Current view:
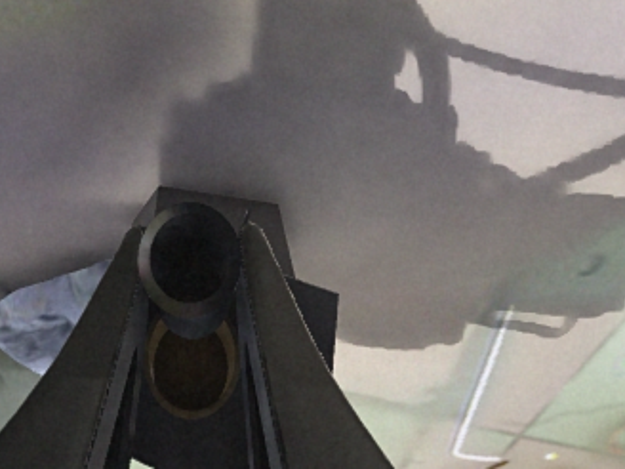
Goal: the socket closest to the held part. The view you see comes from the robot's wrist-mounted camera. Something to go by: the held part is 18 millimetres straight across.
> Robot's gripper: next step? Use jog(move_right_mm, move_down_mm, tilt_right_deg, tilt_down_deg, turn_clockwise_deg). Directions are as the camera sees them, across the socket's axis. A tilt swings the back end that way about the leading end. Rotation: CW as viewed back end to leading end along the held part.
jog(-0.2, 11.3, 2, -3, 0)
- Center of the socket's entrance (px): (191, 352)
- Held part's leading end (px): (193, 291)
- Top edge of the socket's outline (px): (192, 302)
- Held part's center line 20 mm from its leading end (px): (191, 273)
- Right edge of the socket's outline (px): (235, 353)
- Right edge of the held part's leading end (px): (231, 291)
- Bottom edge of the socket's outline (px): (191, 410)

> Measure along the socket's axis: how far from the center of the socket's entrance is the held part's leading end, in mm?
Unclear when looking along the axis: probably 0 to 13 mm. A side view would settle it.
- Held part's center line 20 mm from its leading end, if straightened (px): (194, 267)
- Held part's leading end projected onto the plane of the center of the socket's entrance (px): (193, 293)
